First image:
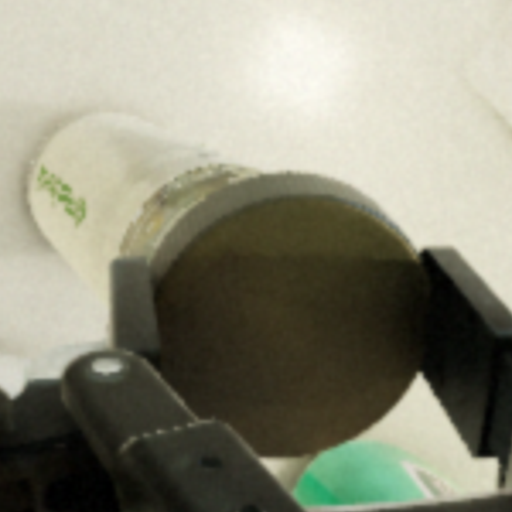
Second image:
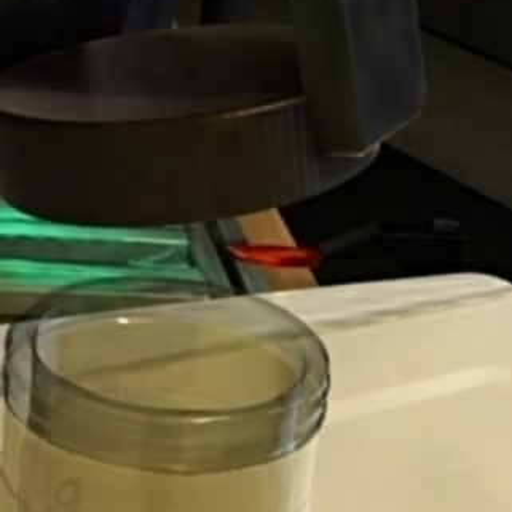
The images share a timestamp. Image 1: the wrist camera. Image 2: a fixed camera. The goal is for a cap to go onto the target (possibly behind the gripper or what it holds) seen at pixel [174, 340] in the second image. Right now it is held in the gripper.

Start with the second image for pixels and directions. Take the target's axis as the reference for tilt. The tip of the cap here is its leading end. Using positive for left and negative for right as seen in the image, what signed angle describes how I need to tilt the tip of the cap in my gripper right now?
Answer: 15°
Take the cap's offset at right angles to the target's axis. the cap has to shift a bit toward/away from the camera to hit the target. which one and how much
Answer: toward, 3 mm
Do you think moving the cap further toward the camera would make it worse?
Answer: No
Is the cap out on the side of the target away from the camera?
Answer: Yes
